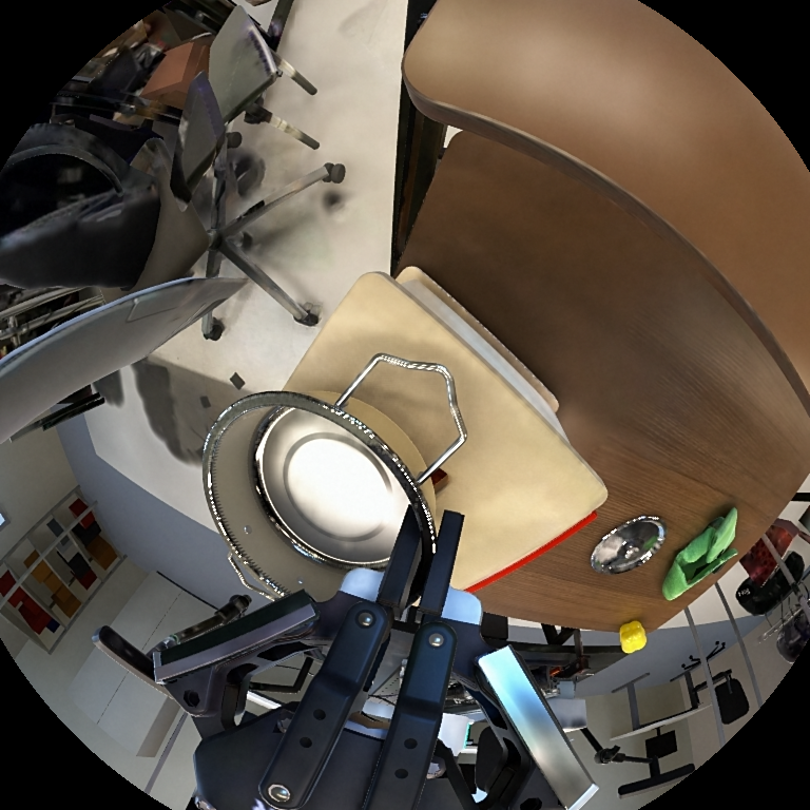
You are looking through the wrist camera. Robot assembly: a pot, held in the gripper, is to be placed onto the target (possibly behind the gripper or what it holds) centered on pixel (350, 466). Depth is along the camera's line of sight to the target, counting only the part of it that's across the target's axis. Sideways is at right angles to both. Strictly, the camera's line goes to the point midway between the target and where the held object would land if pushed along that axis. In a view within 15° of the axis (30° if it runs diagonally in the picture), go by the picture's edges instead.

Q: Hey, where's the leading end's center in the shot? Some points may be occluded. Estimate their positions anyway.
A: (335, 490)
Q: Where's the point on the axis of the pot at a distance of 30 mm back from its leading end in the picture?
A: (299, 527)
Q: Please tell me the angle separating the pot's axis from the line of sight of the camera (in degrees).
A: 39 degrees
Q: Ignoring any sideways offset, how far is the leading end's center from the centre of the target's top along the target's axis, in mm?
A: 13.4 mm
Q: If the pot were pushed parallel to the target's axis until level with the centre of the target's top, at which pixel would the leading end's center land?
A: (344, 472)
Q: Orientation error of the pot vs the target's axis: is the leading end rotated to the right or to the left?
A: Right
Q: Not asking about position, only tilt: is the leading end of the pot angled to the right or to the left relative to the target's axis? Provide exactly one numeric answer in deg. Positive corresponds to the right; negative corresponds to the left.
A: 10
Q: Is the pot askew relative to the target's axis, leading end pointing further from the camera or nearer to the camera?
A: Further
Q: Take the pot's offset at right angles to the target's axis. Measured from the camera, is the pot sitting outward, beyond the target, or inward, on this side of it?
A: Outward
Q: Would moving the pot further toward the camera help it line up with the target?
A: Yes
